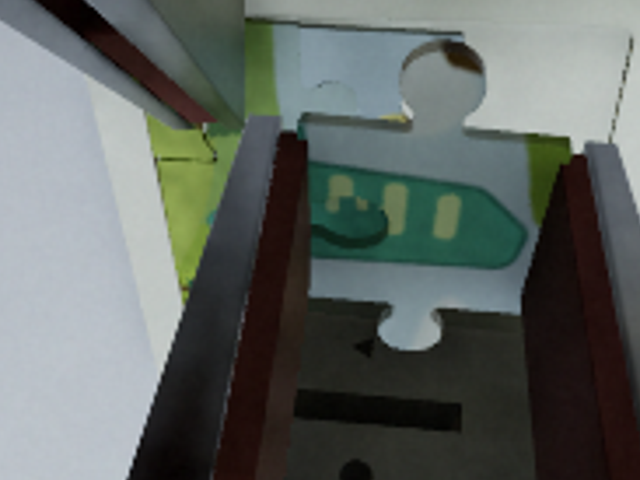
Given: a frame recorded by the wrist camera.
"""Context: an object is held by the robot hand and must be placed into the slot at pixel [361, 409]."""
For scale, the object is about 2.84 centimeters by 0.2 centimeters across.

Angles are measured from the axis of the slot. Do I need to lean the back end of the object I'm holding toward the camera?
Yes.
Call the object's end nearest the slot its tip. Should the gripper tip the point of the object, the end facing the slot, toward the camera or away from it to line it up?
Away from it
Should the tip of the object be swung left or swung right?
It should be swung left.
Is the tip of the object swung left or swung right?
It's swung right.
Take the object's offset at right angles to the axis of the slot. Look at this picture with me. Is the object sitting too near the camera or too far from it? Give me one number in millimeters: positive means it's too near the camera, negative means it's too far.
-2.5 mm
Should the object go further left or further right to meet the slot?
left
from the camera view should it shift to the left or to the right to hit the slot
to the left
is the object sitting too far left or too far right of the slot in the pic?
too far right
